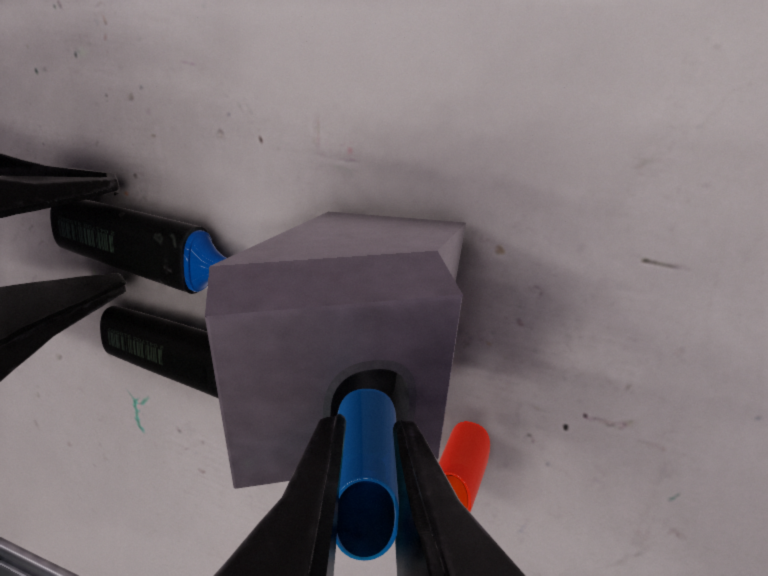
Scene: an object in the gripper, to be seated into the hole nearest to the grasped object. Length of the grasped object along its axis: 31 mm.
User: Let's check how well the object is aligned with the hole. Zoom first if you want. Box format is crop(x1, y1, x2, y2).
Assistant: crop(180, 336, 420, 576)
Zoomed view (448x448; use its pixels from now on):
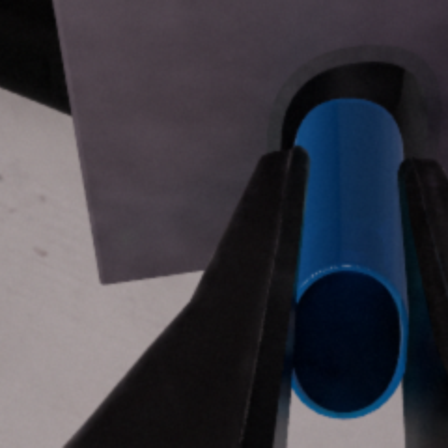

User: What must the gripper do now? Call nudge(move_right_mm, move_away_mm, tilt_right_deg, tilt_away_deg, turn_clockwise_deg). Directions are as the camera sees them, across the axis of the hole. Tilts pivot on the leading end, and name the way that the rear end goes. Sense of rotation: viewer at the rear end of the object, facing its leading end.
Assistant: nudge(1.9, -1.3, 9, 9, 0)
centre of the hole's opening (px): (354, 146)
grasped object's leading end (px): (347, 172)
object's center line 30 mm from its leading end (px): (345, 341)
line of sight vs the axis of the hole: 48°
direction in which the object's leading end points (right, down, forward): [-0.02, -0.44, 0.90]
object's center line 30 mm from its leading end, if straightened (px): (392, 357)
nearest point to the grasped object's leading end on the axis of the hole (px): (358, 163)
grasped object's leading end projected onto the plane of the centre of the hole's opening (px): (343, 155)
